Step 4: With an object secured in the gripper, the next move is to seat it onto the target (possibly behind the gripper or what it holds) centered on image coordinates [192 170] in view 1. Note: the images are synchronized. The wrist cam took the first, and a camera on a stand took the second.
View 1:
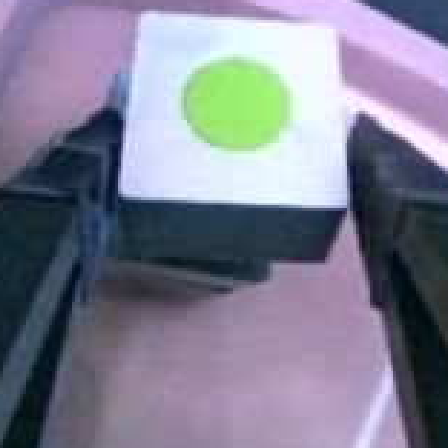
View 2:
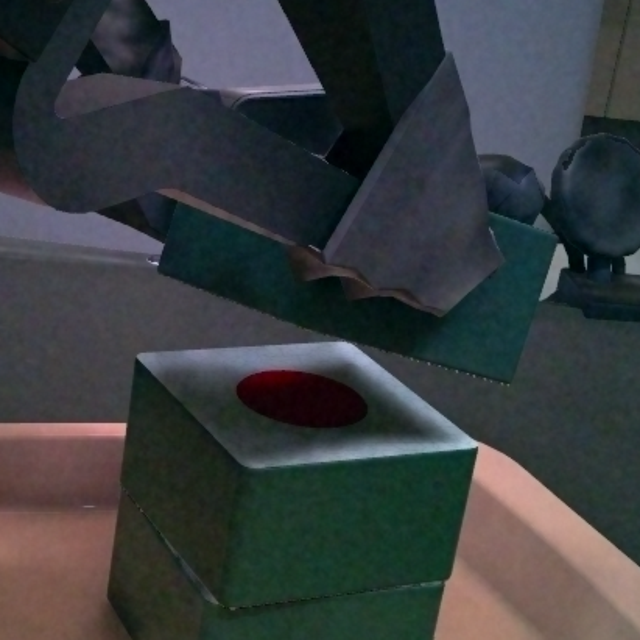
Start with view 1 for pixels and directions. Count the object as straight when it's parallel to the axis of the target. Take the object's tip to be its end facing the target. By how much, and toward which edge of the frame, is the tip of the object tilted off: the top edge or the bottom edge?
18° toward the bottom edge
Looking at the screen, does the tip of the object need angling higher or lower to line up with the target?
Higher
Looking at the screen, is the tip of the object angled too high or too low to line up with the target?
Too low
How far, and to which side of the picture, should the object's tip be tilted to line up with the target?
9° to the left
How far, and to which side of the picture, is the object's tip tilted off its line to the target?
9° to the right
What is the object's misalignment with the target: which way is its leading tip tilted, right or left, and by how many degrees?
Right, 9 degrees
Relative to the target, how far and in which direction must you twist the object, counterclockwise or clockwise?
Twist it 4° clockwise.
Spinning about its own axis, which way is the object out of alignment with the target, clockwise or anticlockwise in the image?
It's out anticlockwise.
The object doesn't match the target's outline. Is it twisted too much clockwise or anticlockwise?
anticlockwise
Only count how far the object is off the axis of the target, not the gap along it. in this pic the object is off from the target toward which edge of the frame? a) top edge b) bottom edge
b
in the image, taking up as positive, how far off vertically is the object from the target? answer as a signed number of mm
-0.8 mm
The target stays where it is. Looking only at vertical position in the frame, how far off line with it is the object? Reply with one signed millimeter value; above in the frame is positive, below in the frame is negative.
-0.8 mm
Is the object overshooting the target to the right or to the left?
right
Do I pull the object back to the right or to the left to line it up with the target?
left
